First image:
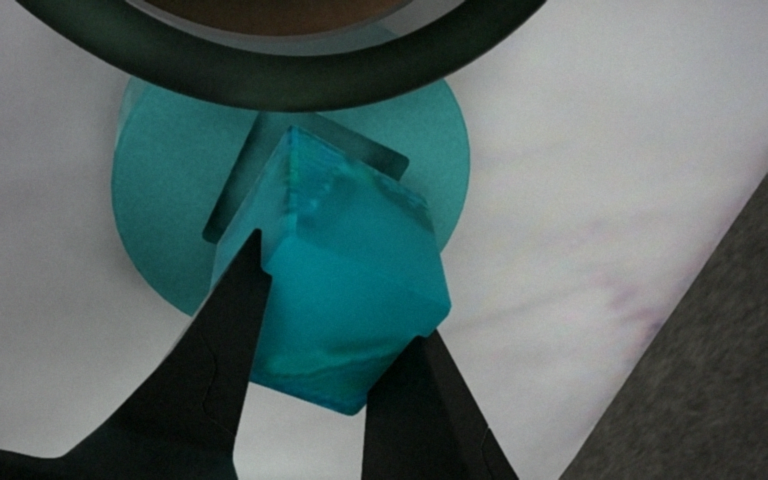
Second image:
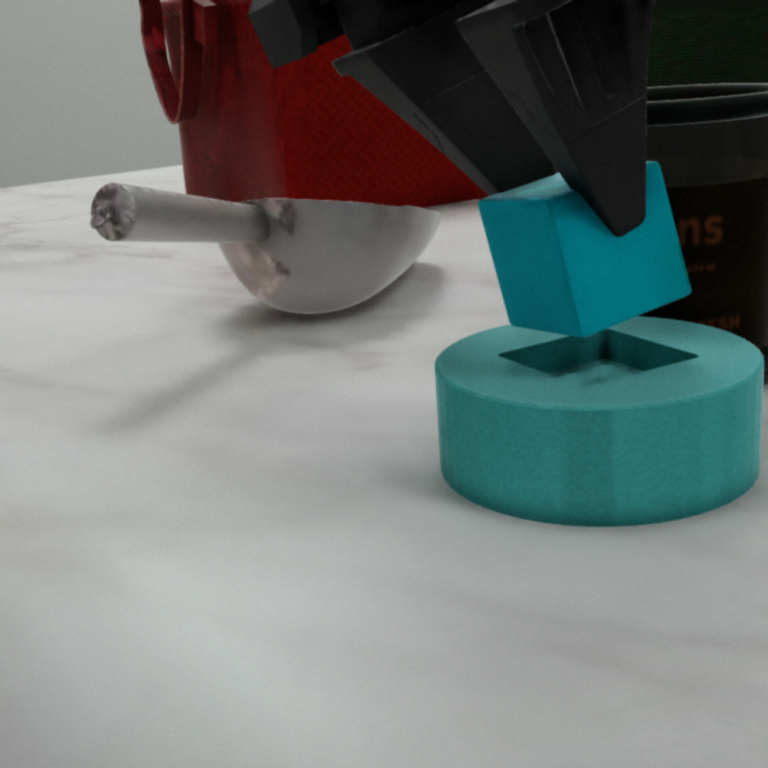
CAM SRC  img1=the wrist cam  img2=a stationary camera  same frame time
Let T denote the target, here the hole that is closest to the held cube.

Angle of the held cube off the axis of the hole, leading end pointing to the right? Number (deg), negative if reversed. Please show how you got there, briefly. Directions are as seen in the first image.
Leading end at (319, 220)
30 mm back along its center line: (325, 300)
If it were straight, that would be at (350, 289)
The difference has a component of 27.6 px to the left
At about 4.82 px/mm, that's 27.6 / 4.82 = 5.7 mm
Its back end leans asin(5.7 / 30) = 11° that way, so its leading end points to the right
=> 11
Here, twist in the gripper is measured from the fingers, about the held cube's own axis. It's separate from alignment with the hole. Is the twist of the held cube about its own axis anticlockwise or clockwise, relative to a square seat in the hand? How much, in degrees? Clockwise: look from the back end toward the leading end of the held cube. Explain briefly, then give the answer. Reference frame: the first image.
Across its leading end, its midline runs from (248, 184) to (383, 252)
Square in the fingers, that would run from (247, 186) to (385, 250)
So it's rolled about 2° clockwise
=> Clockwise, 2 deg
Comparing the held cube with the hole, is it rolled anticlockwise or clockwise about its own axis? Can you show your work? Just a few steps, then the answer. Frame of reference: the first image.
Across its leading end, its midline runs from (248, 184) to (383, 252)
Matched to the hole, that would run from (246, 187) to (385, 249)
So it's rolled about 3° clockwise
=> Clockwise
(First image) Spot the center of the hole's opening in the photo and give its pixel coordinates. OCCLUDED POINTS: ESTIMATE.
(305, 197)
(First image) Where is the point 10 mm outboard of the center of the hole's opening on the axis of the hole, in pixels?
(313, 215)
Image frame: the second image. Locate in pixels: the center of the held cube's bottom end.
(597, 311)
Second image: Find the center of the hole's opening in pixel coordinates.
(594, 354)
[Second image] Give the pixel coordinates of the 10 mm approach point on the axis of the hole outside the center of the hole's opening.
(594, 322)
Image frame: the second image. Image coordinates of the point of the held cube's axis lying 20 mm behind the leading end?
(582, 244)
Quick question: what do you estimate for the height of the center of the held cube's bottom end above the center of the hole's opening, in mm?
13.3 mm
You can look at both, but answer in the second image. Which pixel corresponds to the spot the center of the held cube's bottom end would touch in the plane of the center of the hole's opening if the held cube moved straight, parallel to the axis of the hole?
(597, 354)
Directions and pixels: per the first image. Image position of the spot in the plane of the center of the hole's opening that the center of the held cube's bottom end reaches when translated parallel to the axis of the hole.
(309, 196)
